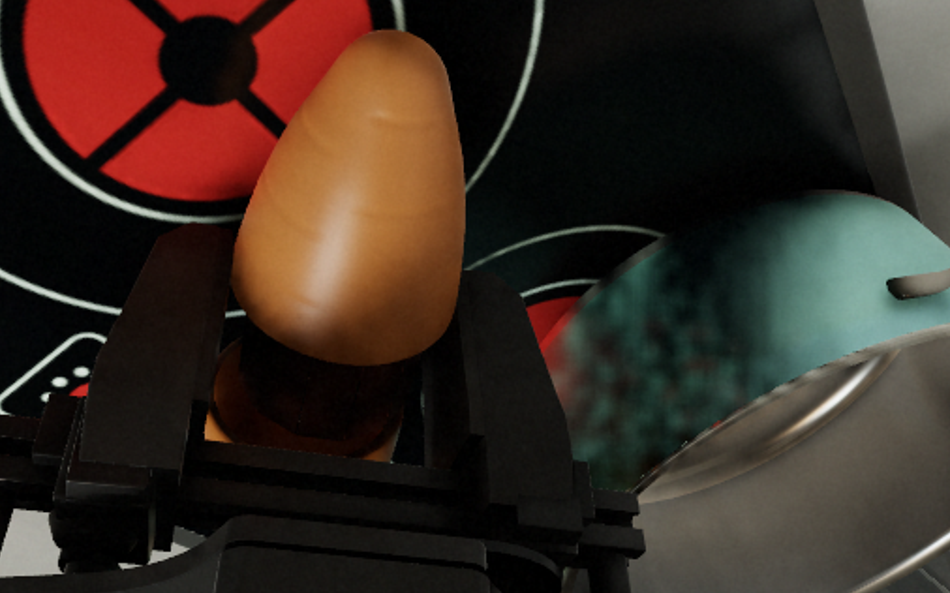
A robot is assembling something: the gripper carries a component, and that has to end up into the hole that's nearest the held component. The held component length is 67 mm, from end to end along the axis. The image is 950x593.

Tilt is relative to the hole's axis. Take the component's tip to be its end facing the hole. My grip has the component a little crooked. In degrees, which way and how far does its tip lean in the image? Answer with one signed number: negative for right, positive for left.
5°
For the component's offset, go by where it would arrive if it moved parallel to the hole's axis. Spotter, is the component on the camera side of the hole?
No
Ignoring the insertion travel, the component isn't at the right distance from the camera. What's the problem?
It's too far from the camera.
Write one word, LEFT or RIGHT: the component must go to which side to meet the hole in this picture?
LEFT
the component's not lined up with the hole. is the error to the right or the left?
to the right
